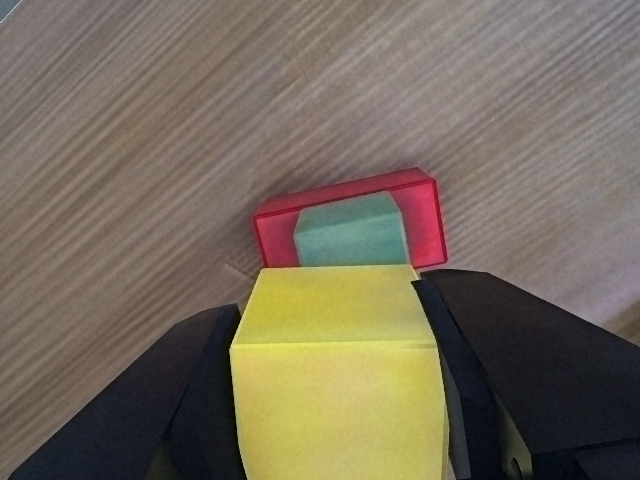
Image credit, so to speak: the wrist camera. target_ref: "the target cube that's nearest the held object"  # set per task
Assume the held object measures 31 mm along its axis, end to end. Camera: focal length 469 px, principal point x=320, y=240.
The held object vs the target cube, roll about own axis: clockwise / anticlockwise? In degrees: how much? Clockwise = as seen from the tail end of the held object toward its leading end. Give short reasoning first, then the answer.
Across its leading end, its midline runs from x=265, y=335 to x=410, y=332
Matched to the target cube, that would run from x=267, y=347 to x=409, y=319
So it's rolled about 11° clockwise
=> 11 degrees clockwise
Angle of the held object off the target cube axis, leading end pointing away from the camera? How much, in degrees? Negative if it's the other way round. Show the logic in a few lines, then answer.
Leading end at x=337, y=333
30 mm back along its center line: x=342, y=437
If it were straight, that would be at x=339, y=438
The difference has a component of 0.8 px nearer to the camera
At about 6.2 px/mm, that's 0.8 / 6.2 = 0.1 mm
Its tail end leans asin(0.1 / 30) = 0° that way
=> 0
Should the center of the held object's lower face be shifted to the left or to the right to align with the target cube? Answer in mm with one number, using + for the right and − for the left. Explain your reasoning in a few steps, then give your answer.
Leading end at x=337, y=333, target cube at x=357, y=274
Gap along the axis ≈ 33.4 mm
Pushed straight on, it lands at x=337, y=274
Its miss has a component of 20.4 px to the left
Scale that way ≈ 3.77 px/mm
Offset = 20.4 / 3.77 = 5.4 mm
=> +5.4
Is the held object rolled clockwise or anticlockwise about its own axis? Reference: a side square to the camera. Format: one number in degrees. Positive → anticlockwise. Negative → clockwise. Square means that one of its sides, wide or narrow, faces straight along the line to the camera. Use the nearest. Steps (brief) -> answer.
Across its leading end, its midline runs from x=265, y=335 to x=410, y=332
Square to the camera, that would run from x=265, y=337 to x=410, y=330
So it's rolled about 1° clockwise
=> -1
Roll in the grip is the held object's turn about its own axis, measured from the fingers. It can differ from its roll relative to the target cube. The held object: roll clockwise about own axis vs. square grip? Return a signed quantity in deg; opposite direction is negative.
+10
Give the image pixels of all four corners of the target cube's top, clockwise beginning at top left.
x=291, y=233, x=401, y=209, x=420, y=313, x=316, y=333
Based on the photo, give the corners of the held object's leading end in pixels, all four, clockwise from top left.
x=260, y=267, x=412, y=262, x=409, y=395, x=269, y=398
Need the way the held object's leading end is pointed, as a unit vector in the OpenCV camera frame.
[0.01, -0.28, 0.96]
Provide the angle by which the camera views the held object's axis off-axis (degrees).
27
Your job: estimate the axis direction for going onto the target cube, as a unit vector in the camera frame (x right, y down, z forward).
[0.03, -0.28, 0.96]
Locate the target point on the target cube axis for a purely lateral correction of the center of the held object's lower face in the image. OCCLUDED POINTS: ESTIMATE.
x=365, y=333
